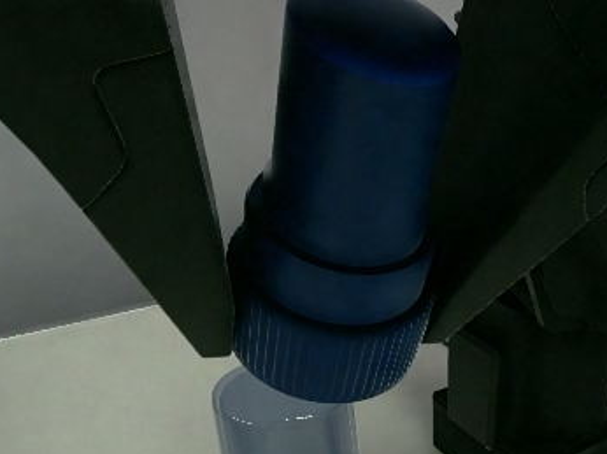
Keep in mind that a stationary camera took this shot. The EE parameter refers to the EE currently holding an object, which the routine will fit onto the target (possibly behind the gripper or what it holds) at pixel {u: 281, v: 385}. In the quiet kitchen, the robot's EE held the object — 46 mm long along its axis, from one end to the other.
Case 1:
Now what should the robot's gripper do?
Swing the object's top 10° to the left and 21° away from the viewer, pivoting on its bottom. Shift the object 7.3 mm to the left and 2.3 mm toward the viewer. Then guide it straight on.

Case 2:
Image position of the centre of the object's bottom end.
(325, 331)

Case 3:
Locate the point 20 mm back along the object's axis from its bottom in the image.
(343, 224)

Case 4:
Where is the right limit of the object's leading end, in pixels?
(414, 333)

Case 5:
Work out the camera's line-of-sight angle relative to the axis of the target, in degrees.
59

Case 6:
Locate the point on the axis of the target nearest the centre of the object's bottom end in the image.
(275, 342)

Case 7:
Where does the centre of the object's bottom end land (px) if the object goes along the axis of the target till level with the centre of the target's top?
(329, 373)

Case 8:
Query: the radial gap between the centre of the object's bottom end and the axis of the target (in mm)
7.7
